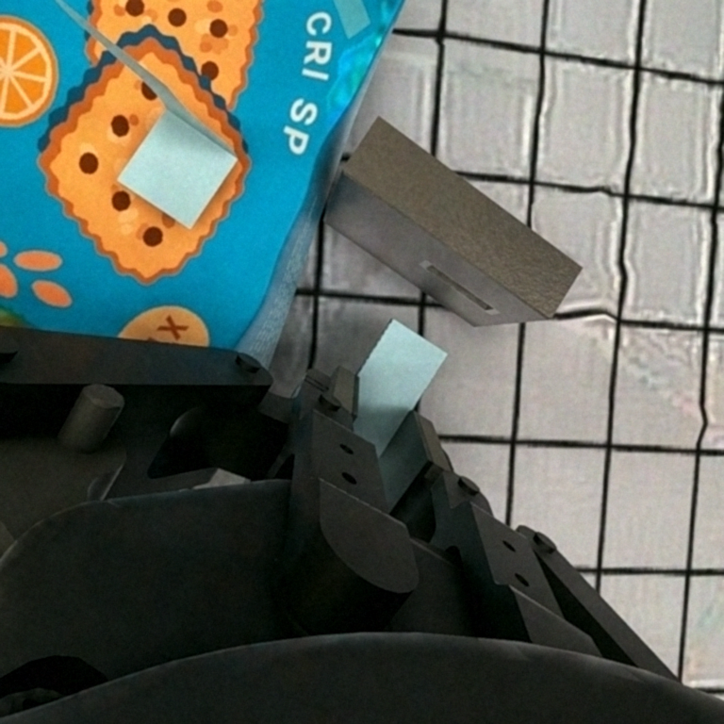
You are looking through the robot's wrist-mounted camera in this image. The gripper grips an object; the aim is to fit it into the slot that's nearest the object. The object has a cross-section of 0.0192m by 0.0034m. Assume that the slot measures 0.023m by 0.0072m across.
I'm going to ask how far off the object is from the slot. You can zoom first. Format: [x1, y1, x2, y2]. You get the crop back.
[320, 170, 570, 420]
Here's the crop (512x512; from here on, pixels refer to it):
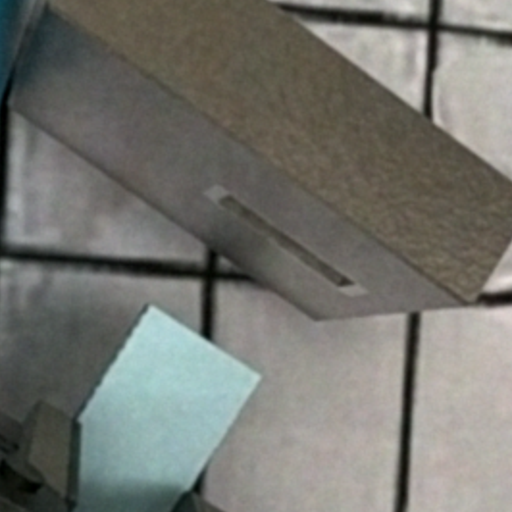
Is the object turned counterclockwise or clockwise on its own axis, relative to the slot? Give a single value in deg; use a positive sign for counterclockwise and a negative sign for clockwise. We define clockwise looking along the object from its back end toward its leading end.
-1
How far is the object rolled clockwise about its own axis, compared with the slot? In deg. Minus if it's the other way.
1
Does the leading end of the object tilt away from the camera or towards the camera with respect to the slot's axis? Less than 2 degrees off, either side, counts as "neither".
towards
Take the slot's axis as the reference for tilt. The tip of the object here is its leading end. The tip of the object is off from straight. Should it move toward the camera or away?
away
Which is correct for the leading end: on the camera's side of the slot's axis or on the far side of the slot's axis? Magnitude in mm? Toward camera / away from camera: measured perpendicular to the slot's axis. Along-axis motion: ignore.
camera's side, 5.3 mm
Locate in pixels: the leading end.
(204, 340)
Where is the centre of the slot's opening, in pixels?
(285, 242)
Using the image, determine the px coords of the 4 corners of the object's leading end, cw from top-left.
(146, 303), (150, 304), (262, 377), (256, 374)
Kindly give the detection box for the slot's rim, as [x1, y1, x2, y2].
[215, 194, 356, 287]
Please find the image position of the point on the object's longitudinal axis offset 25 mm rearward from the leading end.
(109, 488)
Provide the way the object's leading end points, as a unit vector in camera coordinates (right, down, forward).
[0.53, -0.84, -0.04]
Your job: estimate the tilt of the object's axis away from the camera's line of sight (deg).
87 degrees
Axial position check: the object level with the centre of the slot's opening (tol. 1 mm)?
no
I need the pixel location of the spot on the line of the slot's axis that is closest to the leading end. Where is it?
(214, 353)
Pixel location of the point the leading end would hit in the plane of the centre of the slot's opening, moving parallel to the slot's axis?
(277, 225)
